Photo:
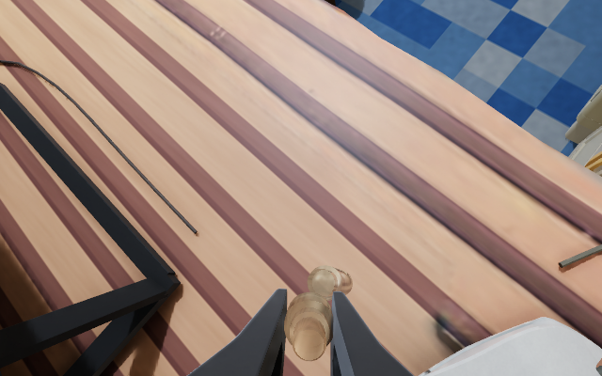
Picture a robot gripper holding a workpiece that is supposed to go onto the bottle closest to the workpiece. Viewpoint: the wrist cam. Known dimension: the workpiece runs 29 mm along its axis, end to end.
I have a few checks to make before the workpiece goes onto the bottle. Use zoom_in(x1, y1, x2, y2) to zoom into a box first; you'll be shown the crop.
zoom_in(240, 220, 390, 370)
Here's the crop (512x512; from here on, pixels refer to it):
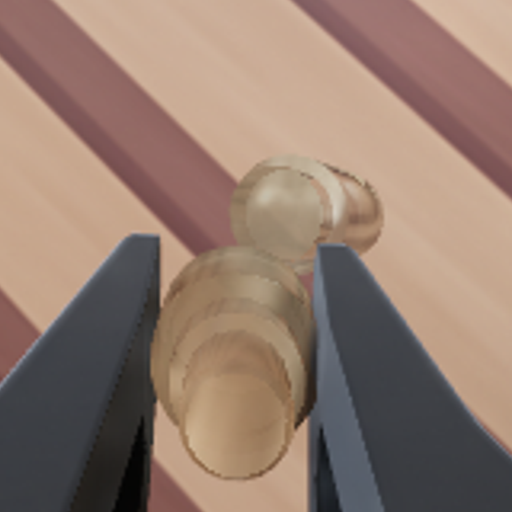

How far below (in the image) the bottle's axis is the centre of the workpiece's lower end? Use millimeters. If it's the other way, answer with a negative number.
+9.7

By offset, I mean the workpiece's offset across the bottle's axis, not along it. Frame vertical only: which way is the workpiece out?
Toward the bottom

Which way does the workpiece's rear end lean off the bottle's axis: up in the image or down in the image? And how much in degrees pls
down, 8°
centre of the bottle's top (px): (275, 214)
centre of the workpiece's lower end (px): (237, 324)
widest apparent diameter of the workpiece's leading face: 160 px
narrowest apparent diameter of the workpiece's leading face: 153 px
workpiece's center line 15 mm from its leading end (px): (236, 369)
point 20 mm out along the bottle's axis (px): (241, 213)
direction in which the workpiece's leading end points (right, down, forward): [0.03, 0.11, 0.99]

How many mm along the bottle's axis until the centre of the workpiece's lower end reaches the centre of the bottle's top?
Unclear when looking along the axis: about 14 to 29 mm. A look from the side would help.
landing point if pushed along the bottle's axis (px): (278, 306)
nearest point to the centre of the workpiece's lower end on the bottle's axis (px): (234, 213)
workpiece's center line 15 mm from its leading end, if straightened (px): (201, 339)
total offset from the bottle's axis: 9.7 mm
